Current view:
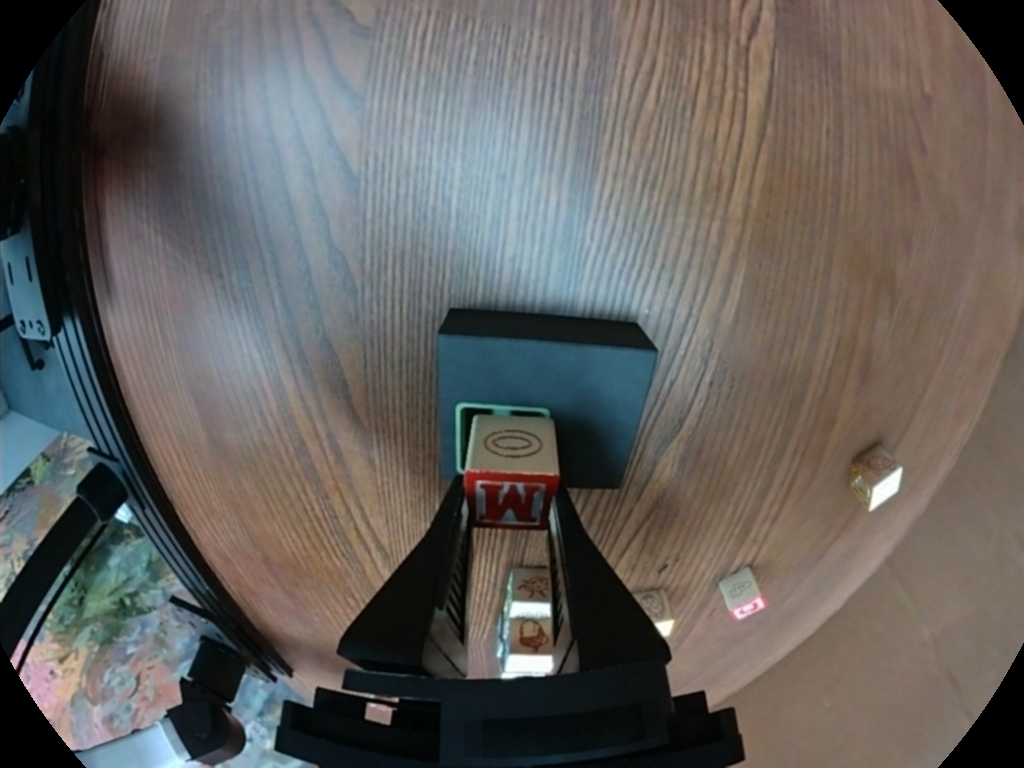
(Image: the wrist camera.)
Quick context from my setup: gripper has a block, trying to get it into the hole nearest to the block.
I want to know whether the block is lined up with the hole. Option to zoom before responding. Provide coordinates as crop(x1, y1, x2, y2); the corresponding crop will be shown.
crop(410, 390, 580, 560)
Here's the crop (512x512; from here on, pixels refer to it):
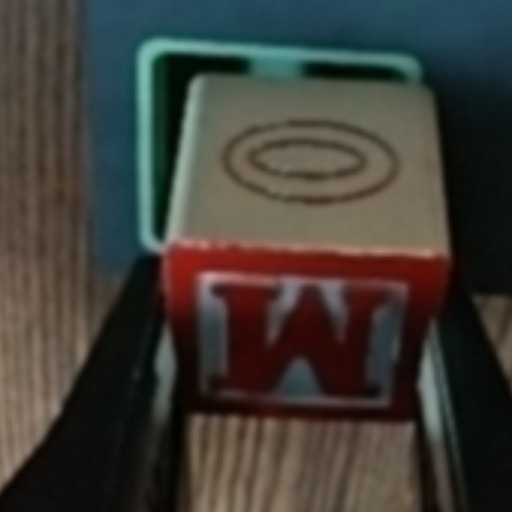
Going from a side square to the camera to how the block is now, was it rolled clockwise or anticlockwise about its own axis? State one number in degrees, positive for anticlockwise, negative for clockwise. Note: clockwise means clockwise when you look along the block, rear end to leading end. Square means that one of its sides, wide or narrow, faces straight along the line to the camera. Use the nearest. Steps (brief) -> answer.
Across its leading end, its midline runs from (192, 161) to (423, 171)
Square to the camera, that would run from (192, 162) to (423, 170)
So it's rolled about 1° clockwise
Answer: -1
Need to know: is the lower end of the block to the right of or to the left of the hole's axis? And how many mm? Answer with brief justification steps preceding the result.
Leading end at (308, 167), hole at (273, 161)
Gap along the axis ≈ 1.2 mm
Pushed straight in, it lands at (308, 161)
Its miss has a component of 34.8 px to the right
Scale that way ≈ 7.63 px/mm
Offset = 34.8 / 7.63 = 4.6 mm
Answer: 4.6 mm right
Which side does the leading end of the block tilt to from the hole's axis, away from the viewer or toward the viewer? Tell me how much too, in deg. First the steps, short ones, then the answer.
Leading end at (308, 167)
30 mm back along its center line: (302, 343)
If it were straight, that would be at (305, 332)
The difference has a component of 11.7 px away from the viewer
At about 6.15 px/mm, that's 11.7 / 6.15 = 1.9 mm
Its rear end leans asin(1.9 / 30) = 4° that way, so its leading end points toward the viewer
Answer: 4° toward
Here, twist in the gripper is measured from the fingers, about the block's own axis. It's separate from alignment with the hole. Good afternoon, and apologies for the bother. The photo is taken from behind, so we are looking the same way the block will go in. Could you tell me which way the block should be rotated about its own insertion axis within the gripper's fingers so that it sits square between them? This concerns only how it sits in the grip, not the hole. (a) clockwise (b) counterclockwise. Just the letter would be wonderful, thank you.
b
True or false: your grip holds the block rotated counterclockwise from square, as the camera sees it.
False
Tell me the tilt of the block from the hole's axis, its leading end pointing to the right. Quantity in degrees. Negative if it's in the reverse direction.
1
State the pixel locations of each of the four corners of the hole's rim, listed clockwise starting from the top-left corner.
(150, 49), (410, 66), (382, 258), (151, 243)
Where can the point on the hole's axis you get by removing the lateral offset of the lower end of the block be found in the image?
(273, 166)
